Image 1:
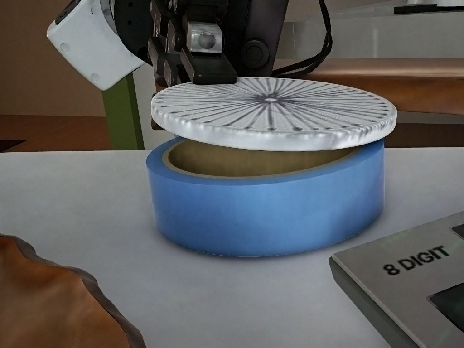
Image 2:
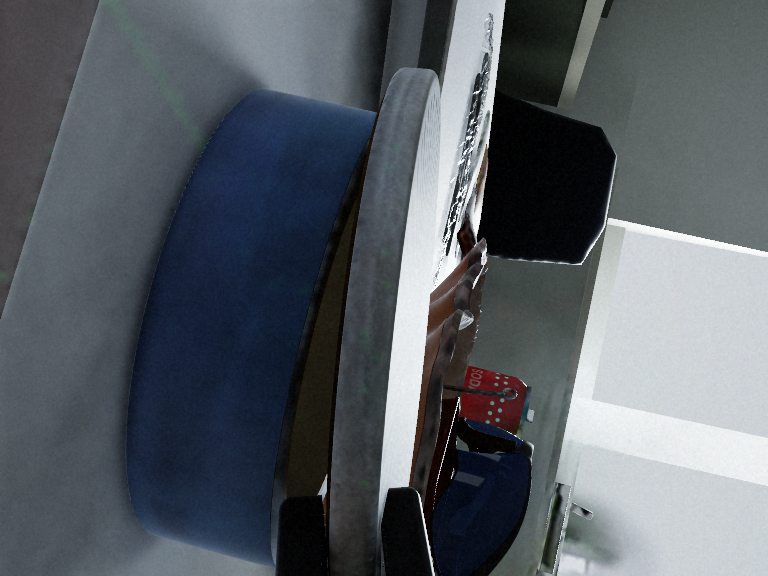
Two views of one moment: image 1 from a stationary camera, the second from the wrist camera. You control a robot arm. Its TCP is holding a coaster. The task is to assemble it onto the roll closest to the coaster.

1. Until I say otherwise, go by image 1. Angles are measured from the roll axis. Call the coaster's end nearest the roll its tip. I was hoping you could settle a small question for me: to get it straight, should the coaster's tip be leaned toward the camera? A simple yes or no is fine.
Yes
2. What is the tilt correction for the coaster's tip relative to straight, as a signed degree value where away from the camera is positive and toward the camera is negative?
-2°
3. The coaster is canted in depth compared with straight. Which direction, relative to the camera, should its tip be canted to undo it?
Toward the camera
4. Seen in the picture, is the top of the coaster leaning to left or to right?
right
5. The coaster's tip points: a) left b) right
a
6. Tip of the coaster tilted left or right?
Left
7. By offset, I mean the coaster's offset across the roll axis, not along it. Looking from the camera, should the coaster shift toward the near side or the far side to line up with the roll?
Near side
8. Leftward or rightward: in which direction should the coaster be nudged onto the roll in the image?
Leftward
